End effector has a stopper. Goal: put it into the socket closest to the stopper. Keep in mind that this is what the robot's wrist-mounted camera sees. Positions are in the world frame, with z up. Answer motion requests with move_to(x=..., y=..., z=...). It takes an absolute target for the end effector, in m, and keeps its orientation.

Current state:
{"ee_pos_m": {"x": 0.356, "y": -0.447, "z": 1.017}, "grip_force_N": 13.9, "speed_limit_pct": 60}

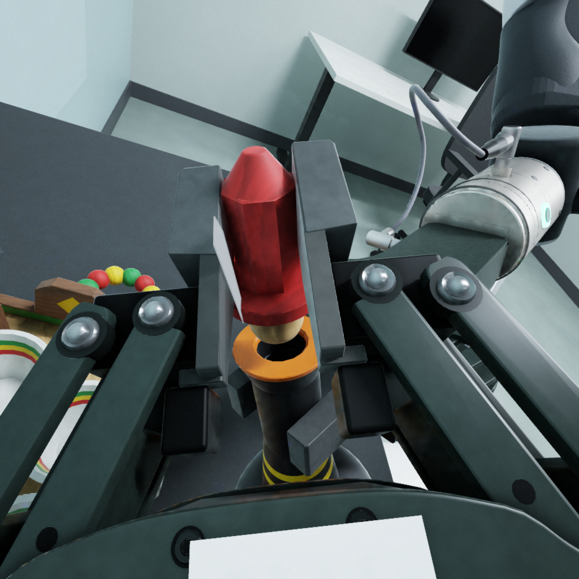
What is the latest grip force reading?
13.9 N

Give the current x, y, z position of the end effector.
{"x": 0.356, "y": -0.447, "z": 1.017}
